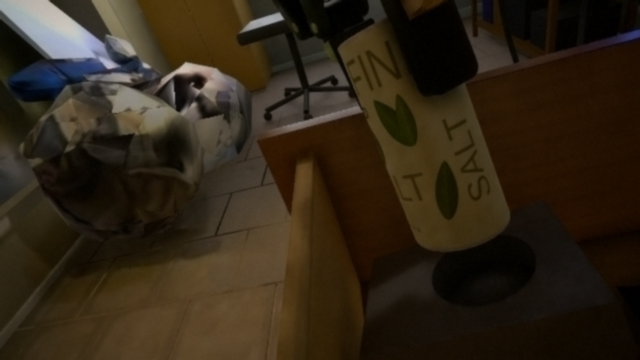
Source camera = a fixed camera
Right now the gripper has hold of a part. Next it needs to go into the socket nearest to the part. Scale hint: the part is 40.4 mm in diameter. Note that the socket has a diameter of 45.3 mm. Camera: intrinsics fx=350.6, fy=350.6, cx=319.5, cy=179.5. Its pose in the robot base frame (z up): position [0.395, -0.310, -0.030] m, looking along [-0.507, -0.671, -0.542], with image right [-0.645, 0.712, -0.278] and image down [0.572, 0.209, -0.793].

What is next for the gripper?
Tilt the part's back end 6.5° to the left and 5.9° toward the viewer, pivoting on its leading end. Shift the part 2.7 mm toward the viewer. Then guide it straight in.

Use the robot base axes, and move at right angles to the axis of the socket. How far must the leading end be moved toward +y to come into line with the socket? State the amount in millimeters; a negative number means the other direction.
1.1

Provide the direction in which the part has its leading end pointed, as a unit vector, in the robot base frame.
[0.15, 0.35, -0.93]

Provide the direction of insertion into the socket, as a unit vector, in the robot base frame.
[0.00, 0.37, -0.93]

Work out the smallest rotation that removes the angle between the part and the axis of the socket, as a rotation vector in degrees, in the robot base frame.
[1, 8, 3]
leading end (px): [461, 228]
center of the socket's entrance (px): [479, 267]
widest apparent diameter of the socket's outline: 107 px
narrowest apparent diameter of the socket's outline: 68 px
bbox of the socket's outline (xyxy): [431, 234, 536, 306]
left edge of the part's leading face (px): [417, 242]
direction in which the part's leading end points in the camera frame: [0.41, 0.89, 0.19]
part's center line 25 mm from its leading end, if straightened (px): [436, 182]
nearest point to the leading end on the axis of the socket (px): [461, 232]
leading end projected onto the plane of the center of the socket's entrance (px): [479, 262]
